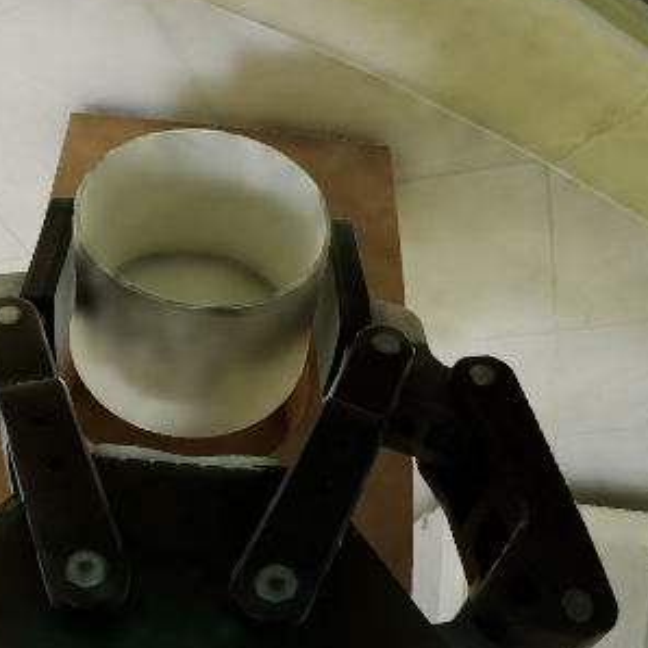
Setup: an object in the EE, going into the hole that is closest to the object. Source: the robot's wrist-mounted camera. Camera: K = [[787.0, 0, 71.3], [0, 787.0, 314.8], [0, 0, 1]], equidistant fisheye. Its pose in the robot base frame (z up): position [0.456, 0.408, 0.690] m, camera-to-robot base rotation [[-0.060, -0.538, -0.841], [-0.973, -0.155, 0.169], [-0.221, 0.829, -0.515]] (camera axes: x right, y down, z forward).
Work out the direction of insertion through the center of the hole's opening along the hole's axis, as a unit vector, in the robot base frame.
[-1.00, 0.00, 0.00]
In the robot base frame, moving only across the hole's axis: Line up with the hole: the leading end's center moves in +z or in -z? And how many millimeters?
6 mm +z
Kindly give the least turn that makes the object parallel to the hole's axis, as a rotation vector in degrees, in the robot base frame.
[0, 1, -1]
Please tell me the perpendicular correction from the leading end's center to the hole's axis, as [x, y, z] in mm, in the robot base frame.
[0.0, -0.2, 5.6]
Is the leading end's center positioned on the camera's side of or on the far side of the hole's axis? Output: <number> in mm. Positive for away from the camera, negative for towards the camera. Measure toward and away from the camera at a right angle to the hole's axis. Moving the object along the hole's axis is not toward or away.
6
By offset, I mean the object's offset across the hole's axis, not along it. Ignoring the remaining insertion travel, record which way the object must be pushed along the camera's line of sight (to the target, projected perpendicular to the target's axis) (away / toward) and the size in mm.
Toward, 6 mm
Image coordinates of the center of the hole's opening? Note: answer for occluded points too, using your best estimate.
(184, 368)
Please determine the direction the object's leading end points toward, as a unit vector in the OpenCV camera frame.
[0.07, 0.52, 0.85]
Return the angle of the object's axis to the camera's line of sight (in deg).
30
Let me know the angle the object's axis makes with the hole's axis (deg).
1
